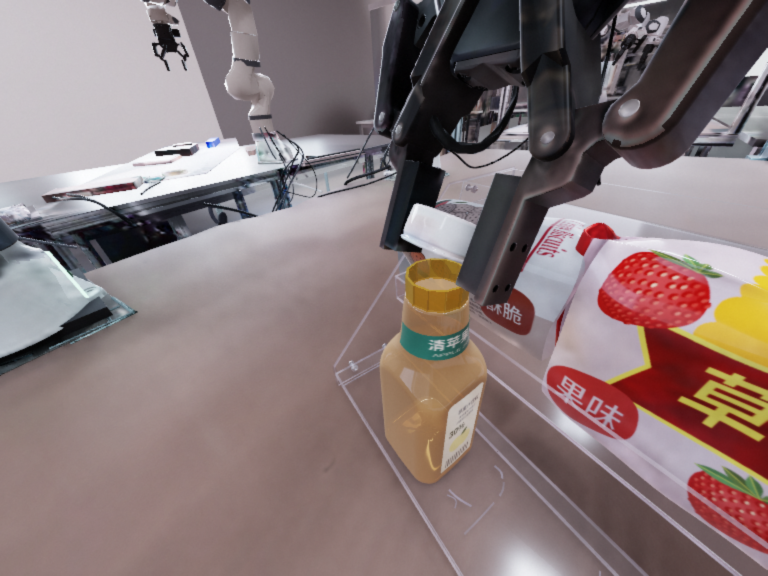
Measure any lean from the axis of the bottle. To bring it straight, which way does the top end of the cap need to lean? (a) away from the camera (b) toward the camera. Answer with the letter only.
b
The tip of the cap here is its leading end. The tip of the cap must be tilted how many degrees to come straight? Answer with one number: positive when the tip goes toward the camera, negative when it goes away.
-22.7°
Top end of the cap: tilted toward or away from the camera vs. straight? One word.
away
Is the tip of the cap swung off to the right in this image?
No.
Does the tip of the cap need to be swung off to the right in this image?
Yes.
